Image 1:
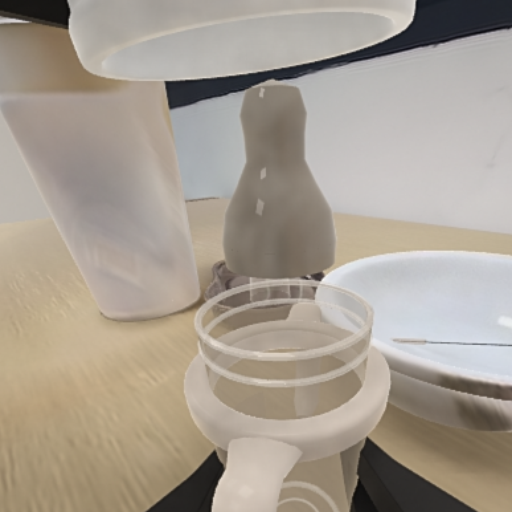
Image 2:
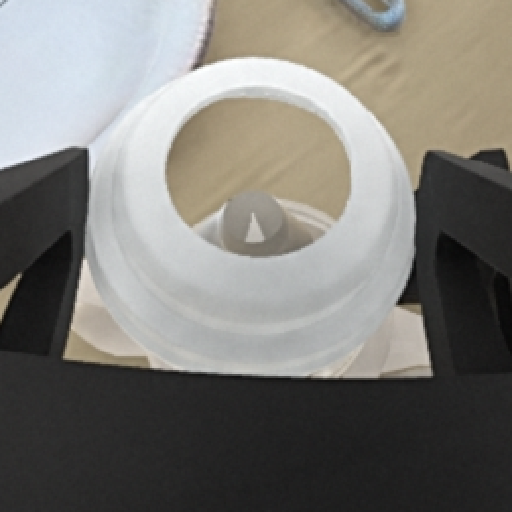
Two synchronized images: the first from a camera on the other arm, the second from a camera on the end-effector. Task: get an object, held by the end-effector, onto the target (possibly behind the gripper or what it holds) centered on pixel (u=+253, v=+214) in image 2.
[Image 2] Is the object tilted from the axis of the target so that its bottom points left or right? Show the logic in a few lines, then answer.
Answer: Bottom at (249, 225)
20 mm back along its center line: (258, 178)
If it were straight, that would be at (247, 168)
The difference has a component of 10.5 px right
At about 7.34 px/mm, that's 10.5 / 7.34 = 1.4 mm
Its top leans asin(1.4 / 20) = 4° that way, so its bottom points left
Answer: Left

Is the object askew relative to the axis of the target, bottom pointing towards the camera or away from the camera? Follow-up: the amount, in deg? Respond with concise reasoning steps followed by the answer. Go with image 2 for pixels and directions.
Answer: If it were straight, the object would be seen about 24° from end-on
It's seen about 19° from end-on
Its top leans 24 - 19 = 5° towards the camera, so its bottom points away from the camera
Answer: Away, 5°

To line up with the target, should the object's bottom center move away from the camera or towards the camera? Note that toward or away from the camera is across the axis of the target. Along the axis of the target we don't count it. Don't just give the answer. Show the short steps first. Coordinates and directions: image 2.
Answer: Image 2: bottom at (249, 225), target at (253, 214)
Image 1: bottom at (248, 56), target at (272, 84)
Let g be the gap along the axis, d the offset away from image 2's camera, and s the offset to the right in image 2
s ≈ -0.7 mm
In image 2 it looks -1.8 mm out along the axis: 0.41 g + 0.91 d + 0.01 s = -1.8
In image 1 it looks 3.5 mm out along the axis: 0.99 g + 0.13 s = 3.5
Solving: g = 3.6 mm, d = -3.6 mm
Answer: Away
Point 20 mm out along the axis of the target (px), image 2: (252, 157)
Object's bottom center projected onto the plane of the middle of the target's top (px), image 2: (249, 234)
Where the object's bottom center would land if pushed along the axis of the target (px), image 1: (251, 86)
